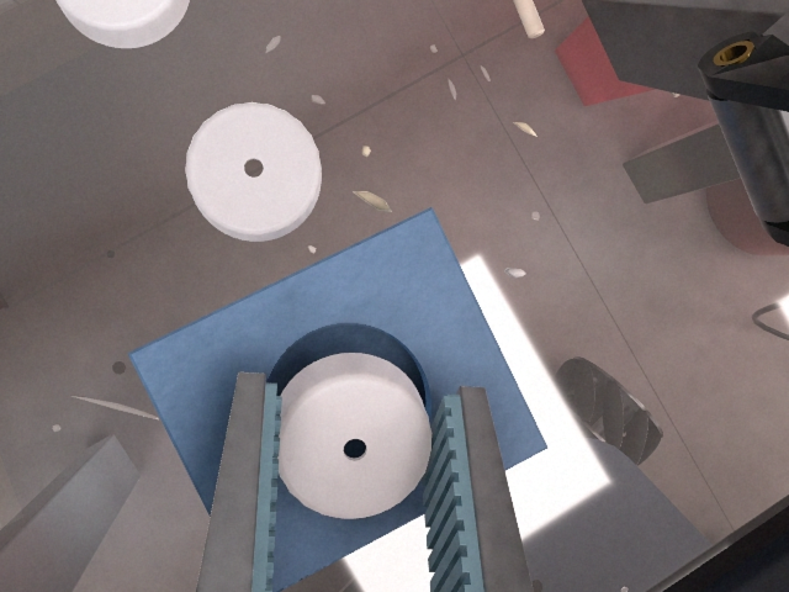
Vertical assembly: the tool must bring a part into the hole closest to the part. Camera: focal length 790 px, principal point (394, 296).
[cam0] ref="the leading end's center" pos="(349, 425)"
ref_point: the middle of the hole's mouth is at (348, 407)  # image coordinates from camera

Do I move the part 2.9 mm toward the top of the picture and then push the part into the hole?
Not yet. Tilt the part's rear end 14.4° toward the top of the picture, pivoting on its leading end. Then make that move, and push it straight in.
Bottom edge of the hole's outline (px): (348, 492)
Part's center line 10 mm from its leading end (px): (354, 446)
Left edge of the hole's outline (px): (262, 408)
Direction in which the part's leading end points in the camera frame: [-0.14, -0.23, 0.96]
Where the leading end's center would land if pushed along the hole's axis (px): (347, 421)
